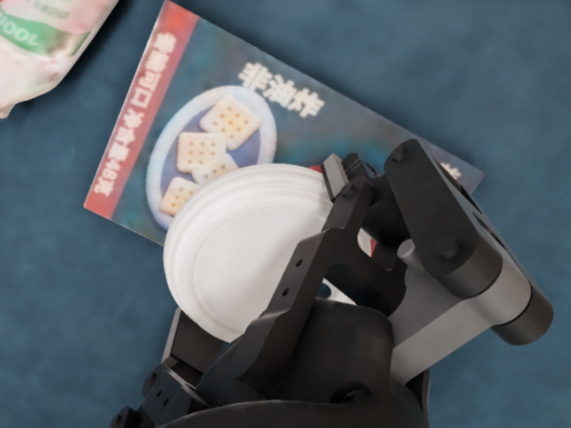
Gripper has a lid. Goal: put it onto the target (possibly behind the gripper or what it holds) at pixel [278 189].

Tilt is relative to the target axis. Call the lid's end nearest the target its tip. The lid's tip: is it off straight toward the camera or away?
Toward, by 11.9°.
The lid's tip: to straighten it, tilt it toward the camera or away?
Away, by 11.9°.
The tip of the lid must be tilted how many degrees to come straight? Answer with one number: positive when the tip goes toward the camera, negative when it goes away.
-11.9°
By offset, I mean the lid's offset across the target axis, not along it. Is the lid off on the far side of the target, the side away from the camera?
Yes
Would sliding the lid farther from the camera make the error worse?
Yes
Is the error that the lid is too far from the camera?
Yes
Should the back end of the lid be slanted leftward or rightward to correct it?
It should be slanted leftward.
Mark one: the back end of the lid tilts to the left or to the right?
right
